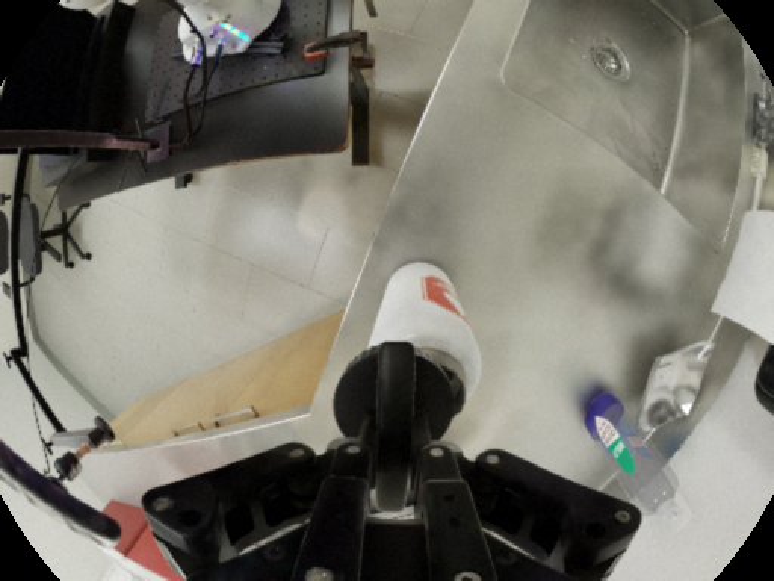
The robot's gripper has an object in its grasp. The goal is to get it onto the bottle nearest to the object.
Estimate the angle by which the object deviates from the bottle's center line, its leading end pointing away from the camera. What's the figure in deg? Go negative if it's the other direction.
15
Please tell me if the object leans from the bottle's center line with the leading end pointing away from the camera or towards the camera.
Away
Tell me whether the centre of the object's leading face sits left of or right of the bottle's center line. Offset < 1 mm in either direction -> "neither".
Left
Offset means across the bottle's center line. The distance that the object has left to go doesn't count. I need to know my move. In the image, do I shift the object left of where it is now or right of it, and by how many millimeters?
Right of it, 19.4 mm
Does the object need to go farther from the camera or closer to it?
Farther from the camera, by 8.9 mm.
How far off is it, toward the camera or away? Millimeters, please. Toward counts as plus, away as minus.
+8.9 mm
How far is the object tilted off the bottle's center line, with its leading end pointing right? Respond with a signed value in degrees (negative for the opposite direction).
-4
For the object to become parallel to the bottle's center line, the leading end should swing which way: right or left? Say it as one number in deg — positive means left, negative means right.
-4
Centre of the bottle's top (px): (424, 398)
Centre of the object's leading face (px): (393, 396)
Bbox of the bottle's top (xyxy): [381, 361, 467, 429]
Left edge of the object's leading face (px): (338, 394)
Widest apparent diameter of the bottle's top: 87 px
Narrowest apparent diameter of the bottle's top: 67 px
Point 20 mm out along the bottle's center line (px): (424, 418)
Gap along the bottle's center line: 10.1 mm
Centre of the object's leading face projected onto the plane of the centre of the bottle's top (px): (394, 386)
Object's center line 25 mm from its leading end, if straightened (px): (390, 422)
